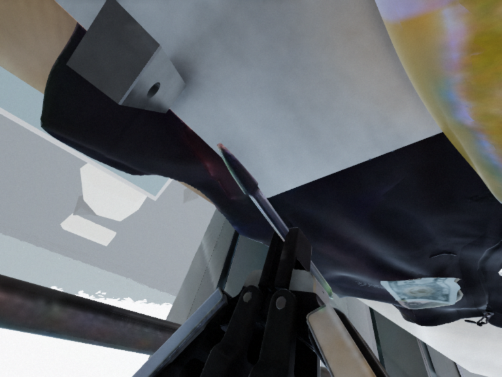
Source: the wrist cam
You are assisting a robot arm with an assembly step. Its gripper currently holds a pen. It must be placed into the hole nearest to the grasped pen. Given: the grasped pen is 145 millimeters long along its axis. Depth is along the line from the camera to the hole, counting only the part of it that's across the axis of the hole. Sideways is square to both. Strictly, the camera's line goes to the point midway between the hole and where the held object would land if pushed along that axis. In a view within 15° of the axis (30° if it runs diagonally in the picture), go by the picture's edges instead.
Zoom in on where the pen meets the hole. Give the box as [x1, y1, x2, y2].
[90, 40, 280, 230]
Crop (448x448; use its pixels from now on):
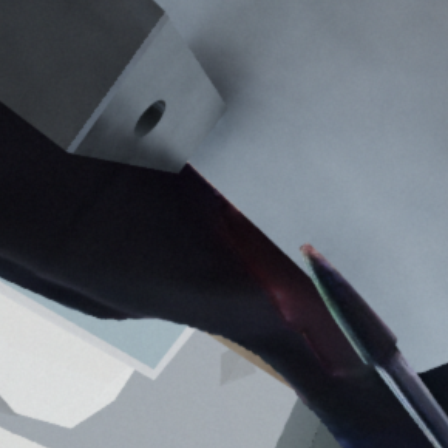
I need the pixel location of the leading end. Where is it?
[302, 245]
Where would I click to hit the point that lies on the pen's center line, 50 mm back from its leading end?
[428, 411]
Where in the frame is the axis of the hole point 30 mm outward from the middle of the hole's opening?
[290, 241]
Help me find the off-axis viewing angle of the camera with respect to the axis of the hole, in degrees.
74°
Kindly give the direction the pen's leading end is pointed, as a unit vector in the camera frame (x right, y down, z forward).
[-0.57, -0.75, -0.34]
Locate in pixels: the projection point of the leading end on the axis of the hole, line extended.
[300, 249]
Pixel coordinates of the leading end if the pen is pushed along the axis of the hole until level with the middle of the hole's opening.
[156, 116]
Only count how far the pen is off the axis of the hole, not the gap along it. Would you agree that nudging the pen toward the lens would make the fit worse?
No
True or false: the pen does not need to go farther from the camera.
True
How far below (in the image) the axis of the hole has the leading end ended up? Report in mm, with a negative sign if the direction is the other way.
-1.1
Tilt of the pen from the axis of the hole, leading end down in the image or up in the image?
up
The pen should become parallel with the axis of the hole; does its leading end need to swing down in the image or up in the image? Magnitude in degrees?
down, 12°
